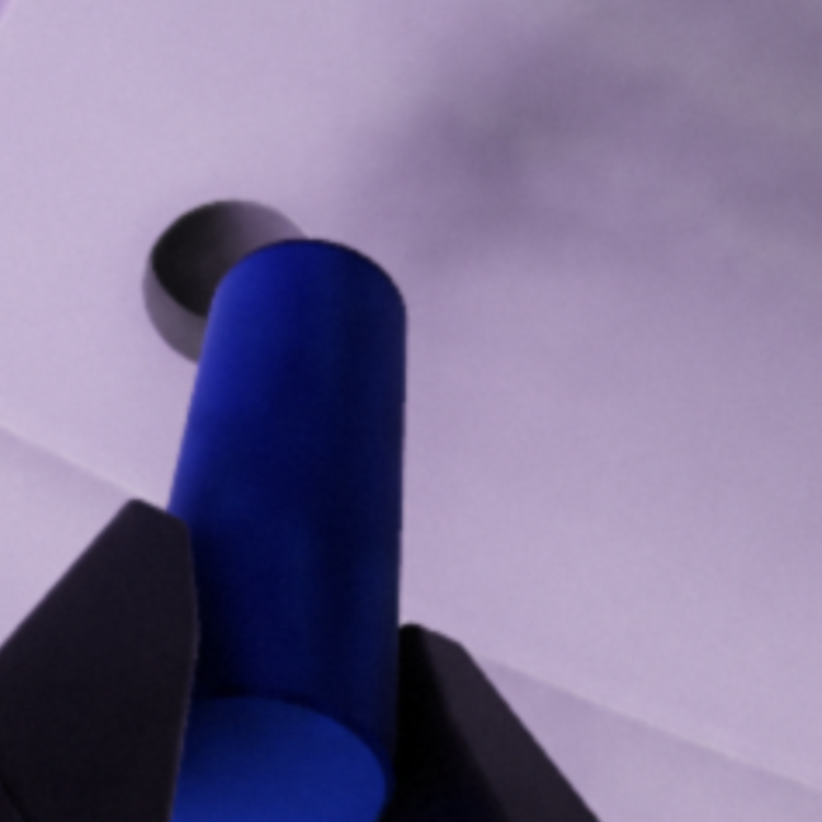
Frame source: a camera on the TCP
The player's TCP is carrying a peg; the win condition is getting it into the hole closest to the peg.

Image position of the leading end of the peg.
(309, 319)

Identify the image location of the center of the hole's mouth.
(234, 287)

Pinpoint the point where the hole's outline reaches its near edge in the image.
(221, 201)

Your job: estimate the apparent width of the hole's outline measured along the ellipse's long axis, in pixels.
180 px

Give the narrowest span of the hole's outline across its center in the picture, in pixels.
168 px

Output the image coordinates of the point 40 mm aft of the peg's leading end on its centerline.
(266, 672)

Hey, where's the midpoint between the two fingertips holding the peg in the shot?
(232, 619)

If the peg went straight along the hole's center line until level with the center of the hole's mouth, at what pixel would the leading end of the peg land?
(294, 253)

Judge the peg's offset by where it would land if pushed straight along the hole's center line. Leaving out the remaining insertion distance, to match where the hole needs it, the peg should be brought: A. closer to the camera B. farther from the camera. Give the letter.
B

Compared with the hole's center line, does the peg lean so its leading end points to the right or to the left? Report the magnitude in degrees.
right, 10°

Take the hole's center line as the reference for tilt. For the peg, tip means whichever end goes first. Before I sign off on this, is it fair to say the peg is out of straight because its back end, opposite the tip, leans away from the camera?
Yes
